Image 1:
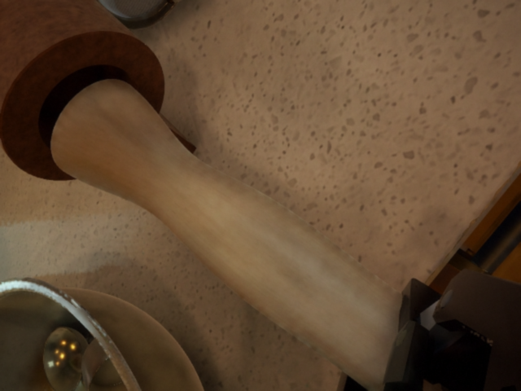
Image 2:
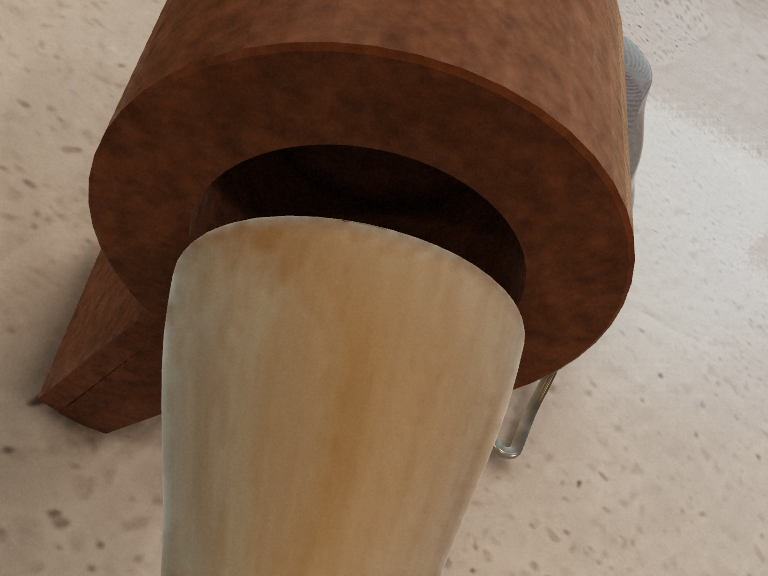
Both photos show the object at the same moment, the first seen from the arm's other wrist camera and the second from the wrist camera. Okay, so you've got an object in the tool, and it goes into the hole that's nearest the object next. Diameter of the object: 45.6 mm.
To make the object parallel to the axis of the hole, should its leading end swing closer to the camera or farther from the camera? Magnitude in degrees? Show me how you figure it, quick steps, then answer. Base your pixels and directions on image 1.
If it were straight, the object would be seen about 46° from end-on
It's seen about 54° from end-on
Its tail end leans 54 - 46 = 8° farther from the camera, so its leading end points closer to the camera
=> farther, 8°

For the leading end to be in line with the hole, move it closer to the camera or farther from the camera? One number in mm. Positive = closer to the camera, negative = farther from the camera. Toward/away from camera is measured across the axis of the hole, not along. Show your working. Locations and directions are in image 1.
Image 1: leading end at [92, 124], hole at [92, 113]
Image 2: leading end at [351, 292], hole at [355, 268]
Let g be the gap along the axis, d the offset away from image 1's camera, and s the offset to the right in image 1
s ≈ -3.1 mm
In image 1 it looks 3.5 mm out along the axis: 0.71 g + 0.7 d + 0.01 s = 3.5
In image 2 it looks 0.0 mm across the axis (right is positive): -0.83 d + 0.56 s = 0.0
Solving: g = 7.0 mm, d = -2.1 mm
=> -2.1

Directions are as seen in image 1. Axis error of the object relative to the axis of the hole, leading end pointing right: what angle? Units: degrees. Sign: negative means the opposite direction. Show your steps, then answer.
Leading end at [92, 124]
50 mm back along its center line: [180, 190]
If it were straight, that would be at [160, 199]
The difference has a component of 21.7 px right
At about 2.61 px/mm, that's 21.7 / 2.61 = 8.3 mm
Its tail end leans asin(8.3 / 50) = 10° that way, so its leading end points left
=> -10
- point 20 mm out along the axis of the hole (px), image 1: [117, 140]
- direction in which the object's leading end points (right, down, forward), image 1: [-0.79, -0.56, 0.25]
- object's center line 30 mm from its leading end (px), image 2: [306, 519]
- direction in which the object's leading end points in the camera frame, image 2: [0.16, -0.89, 0.43]
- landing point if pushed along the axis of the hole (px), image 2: [359, 252]
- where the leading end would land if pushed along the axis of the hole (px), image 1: [84, 115]

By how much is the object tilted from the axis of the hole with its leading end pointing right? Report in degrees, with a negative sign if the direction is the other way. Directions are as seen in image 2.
0

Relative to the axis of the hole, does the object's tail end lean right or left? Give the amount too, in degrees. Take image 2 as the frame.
0°
